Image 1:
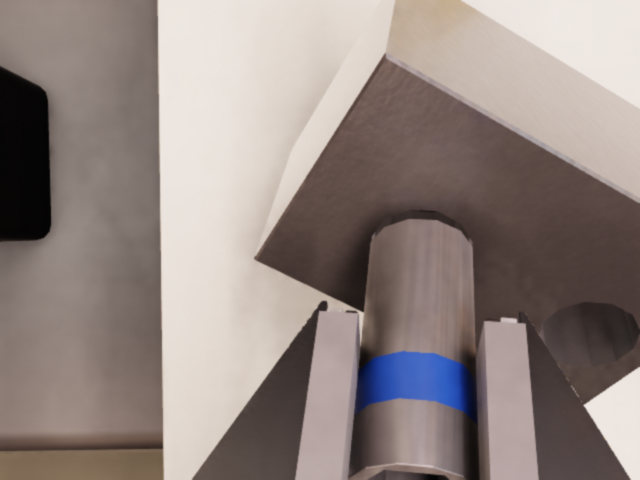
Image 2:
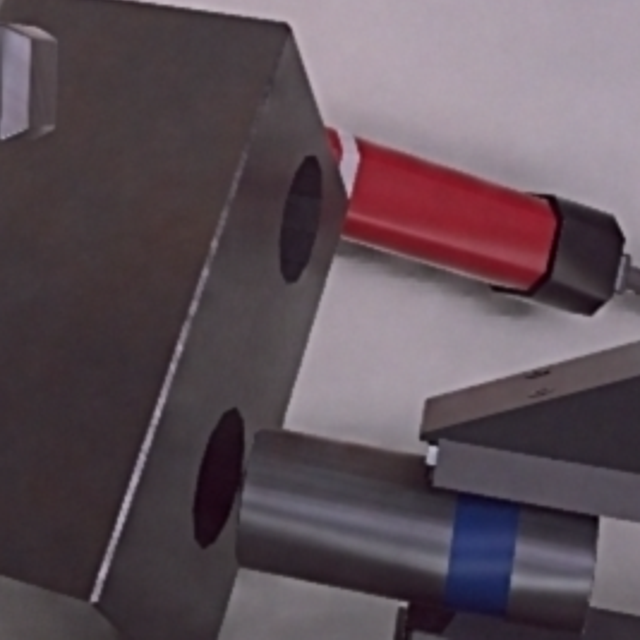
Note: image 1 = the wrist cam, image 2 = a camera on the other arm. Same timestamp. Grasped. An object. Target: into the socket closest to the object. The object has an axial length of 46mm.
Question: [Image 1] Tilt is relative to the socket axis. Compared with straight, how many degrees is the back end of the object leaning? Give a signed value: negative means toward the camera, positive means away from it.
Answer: +10°

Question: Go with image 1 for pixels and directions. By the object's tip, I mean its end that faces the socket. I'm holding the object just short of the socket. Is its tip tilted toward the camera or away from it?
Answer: Toward the camera.

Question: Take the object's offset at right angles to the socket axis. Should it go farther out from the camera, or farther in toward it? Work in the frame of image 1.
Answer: Farther out from the camera, 4.7 mm.
